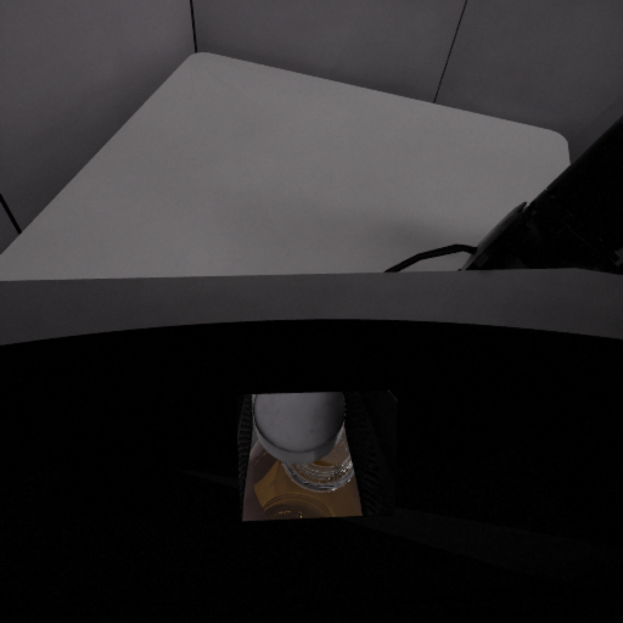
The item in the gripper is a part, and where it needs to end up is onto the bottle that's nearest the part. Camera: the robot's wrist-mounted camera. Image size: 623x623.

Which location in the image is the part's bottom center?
(299, 420)
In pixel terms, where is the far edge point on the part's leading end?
(308, 381)
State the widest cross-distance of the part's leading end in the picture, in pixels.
88
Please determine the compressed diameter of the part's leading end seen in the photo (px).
83
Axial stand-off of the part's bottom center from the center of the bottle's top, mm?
5 mm
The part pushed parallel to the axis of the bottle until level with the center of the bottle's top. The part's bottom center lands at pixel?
(298, 427)
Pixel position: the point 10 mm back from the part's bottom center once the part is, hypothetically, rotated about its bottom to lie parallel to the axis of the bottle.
(301, 408)
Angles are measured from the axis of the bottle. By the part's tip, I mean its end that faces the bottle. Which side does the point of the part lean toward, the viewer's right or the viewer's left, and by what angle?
The viewer's right, 4°
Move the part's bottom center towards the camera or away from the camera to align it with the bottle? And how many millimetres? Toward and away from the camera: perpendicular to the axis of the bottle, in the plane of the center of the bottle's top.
1 mm towards
